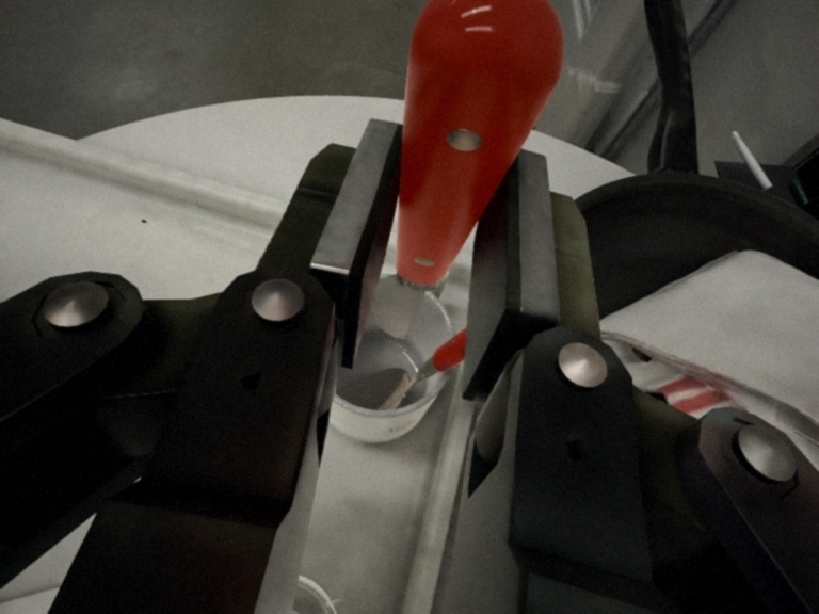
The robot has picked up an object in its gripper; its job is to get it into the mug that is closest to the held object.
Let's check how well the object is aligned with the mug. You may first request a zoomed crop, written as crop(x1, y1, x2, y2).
crop(290, 210, 560, 480)
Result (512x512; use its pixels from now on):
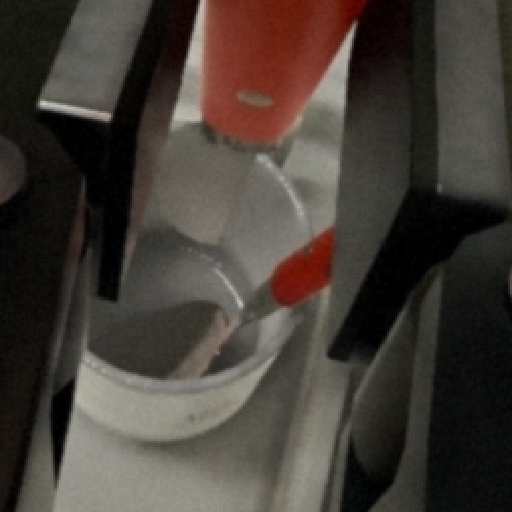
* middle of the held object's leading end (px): (199, 239)
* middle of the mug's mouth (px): (174, 247)
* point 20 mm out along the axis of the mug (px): (178, 222)
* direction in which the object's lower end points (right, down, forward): [-0.07, 0.22, 0.97]
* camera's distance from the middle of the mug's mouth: 27.1 cm
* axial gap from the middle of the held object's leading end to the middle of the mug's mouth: 14 mm
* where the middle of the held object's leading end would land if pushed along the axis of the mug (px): (195, 256)

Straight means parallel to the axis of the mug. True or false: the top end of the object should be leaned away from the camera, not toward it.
True

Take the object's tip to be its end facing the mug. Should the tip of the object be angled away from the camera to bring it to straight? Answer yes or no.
no

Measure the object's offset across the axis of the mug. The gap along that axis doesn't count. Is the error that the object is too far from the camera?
No
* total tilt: 11°
